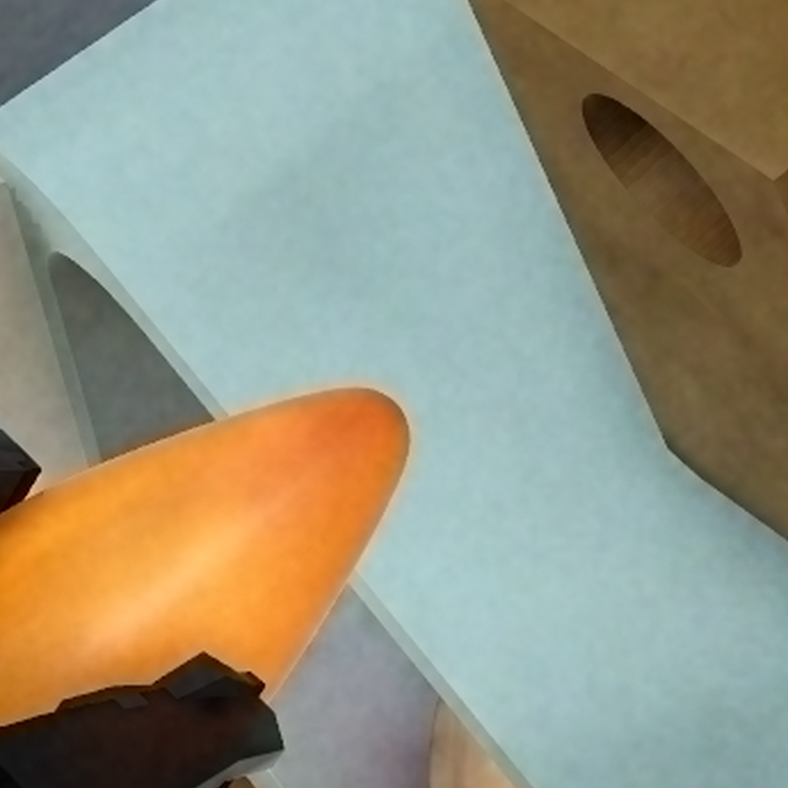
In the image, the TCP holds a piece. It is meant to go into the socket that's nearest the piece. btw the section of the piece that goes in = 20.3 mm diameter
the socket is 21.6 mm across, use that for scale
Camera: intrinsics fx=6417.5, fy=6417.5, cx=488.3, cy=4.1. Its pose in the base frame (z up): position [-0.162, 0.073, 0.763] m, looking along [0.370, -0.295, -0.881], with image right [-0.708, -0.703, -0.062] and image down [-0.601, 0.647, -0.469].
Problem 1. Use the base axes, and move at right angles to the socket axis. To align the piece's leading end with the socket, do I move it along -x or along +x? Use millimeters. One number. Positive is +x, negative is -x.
0.3

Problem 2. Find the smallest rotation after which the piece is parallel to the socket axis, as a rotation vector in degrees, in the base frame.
[2, 0, 4]

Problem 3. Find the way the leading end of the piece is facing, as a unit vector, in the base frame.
[-0.08, -1.00, 0.03]

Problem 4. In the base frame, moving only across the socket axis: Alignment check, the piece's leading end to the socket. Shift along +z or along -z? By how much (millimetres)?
-z, 3.4 mm

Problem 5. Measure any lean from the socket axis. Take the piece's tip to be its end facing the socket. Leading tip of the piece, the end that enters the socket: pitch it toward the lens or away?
Away

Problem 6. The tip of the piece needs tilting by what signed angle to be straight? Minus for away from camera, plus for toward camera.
-3°

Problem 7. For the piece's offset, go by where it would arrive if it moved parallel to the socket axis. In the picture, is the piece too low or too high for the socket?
It's too high in the picture.

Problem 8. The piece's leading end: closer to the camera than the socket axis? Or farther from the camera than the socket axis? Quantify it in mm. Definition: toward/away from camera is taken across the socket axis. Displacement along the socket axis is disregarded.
Closer, 3.3 mm

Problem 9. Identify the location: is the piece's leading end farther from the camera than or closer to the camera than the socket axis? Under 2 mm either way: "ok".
Closer

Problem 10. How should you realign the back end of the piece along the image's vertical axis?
Tilt it down

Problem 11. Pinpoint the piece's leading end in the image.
[399, 405]

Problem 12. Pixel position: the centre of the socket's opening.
[661, 180]

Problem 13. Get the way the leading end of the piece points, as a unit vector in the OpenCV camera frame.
[0.76, -0.61, 0.24]

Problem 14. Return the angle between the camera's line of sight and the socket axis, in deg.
73°

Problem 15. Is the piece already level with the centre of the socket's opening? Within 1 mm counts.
No

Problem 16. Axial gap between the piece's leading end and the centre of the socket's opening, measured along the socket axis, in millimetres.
34.6 mm

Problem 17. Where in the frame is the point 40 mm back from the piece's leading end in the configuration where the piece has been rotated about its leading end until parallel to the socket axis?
[84, 691]

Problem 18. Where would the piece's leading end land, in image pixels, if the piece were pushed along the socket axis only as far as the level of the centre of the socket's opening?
[662, 166]
